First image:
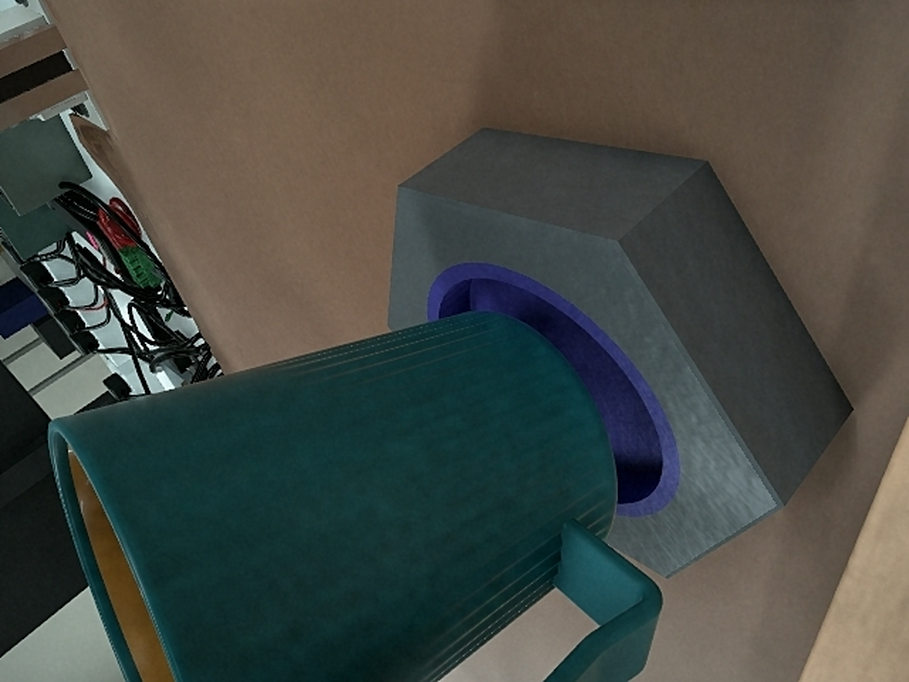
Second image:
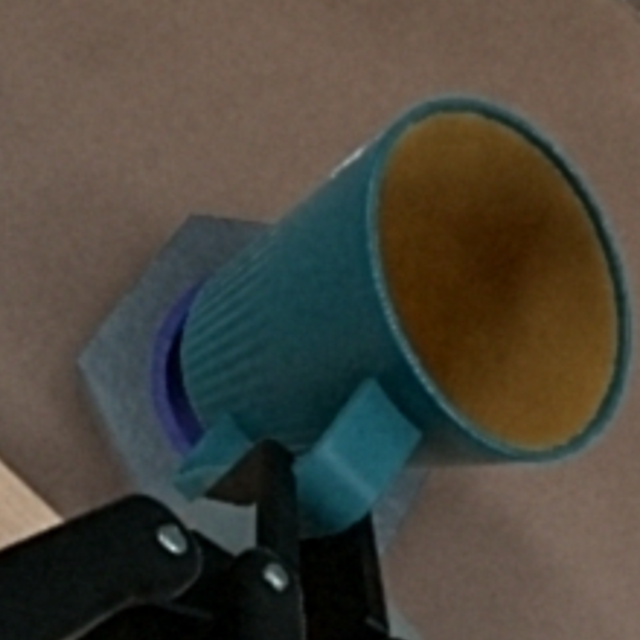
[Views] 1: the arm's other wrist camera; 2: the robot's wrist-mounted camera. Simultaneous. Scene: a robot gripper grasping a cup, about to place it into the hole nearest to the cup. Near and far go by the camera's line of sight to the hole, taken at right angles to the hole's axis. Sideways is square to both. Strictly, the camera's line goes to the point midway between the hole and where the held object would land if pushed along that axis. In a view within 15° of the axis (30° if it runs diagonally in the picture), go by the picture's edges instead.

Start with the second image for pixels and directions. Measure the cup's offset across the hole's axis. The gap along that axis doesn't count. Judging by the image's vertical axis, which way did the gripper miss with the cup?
Down
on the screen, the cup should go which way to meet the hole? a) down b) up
b
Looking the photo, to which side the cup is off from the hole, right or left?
Left
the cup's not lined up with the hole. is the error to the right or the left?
to the left
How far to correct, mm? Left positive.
-2.8 mm
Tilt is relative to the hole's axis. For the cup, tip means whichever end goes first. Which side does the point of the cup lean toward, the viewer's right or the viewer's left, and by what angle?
The viewer's left, 18.3°
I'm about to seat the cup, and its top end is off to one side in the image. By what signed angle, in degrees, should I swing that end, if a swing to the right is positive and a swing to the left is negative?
-18.3°
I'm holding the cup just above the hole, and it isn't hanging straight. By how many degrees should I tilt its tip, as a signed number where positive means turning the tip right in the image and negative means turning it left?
18.3°
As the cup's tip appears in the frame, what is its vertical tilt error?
Tip tilted up
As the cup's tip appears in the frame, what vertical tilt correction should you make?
Tip tilted down
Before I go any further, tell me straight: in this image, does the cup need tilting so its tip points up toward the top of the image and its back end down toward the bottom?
No
